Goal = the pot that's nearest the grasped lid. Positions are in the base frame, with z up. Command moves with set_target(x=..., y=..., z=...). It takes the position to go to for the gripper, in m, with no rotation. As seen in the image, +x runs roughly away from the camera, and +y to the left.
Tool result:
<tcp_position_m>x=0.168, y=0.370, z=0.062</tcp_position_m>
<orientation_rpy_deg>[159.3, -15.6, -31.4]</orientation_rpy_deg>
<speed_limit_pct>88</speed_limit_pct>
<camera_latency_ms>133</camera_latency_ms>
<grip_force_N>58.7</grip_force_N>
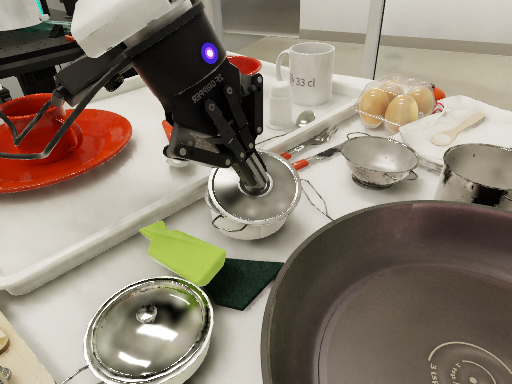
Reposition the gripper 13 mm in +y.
set_target(x=0.168, y=0.383, z=0.062)

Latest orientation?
[159.3, -15.6, -31.4]
